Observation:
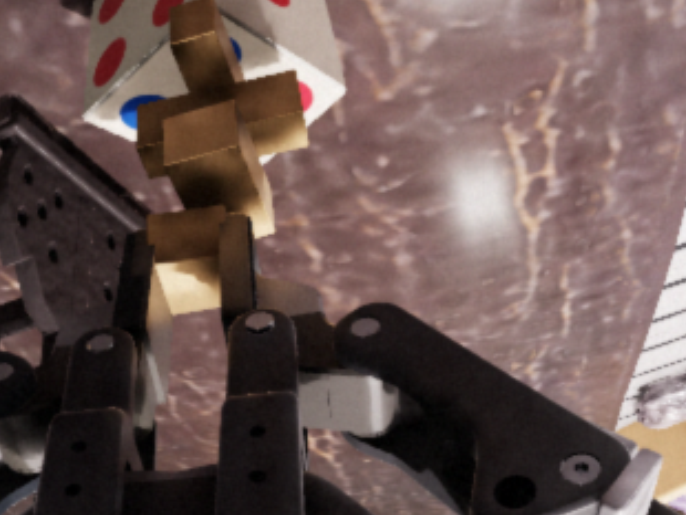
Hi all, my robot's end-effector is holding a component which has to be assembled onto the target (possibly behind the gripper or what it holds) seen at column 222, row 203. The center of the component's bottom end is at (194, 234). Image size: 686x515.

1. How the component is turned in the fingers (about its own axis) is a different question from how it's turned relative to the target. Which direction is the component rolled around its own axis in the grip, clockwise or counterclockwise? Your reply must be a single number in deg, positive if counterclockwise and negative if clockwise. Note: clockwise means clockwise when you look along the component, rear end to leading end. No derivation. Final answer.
3.5
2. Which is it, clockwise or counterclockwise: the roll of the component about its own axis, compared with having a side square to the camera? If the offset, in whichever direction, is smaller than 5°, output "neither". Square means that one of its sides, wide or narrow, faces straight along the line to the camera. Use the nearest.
Counterclockwise
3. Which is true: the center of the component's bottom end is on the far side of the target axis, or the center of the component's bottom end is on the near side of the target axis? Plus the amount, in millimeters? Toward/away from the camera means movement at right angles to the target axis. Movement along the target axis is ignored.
4 mm to the far side
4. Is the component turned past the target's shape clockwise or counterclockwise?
clockwise
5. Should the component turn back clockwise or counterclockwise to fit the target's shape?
counterclockwise
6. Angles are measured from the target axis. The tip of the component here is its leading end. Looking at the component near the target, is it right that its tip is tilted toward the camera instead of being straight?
No
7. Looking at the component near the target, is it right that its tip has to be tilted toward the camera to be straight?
Yes
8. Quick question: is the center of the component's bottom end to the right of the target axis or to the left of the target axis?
Left
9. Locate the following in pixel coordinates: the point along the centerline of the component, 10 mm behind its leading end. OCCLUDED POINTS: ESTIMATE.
(196, 268)
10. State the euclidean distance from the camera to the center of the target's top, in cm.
19.9 cm
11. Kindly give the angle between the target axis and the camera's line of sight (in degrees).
52.4
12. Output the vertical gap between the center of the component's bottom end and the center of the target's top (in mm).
6
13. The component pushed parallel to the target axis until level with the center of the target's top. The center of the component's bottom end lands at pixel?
(194, 215)
